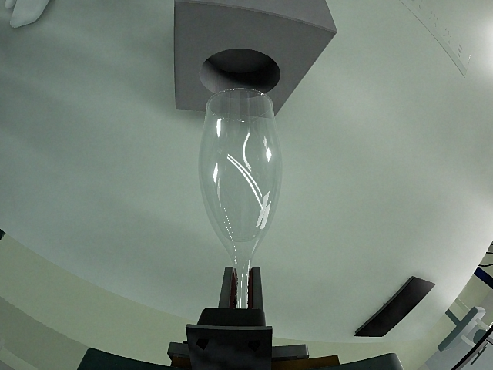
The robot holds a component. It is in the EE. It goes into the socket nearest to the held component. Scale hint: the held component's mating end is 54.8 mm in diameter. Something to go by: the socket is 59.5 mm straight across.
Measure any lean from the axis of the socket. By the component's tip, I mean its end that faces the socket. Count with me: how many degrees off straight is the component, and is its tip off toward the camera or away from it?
2.7 degrees, toward the camera.

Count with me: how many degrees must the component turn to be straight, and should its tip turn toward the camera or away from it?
2.7 degrees, away from the camera.

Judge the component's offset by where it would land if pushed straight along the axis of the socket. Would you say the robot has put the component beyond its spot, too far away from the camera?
Yes

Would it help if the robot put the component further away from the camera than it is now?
No

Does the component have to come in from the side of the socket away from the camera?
Yes
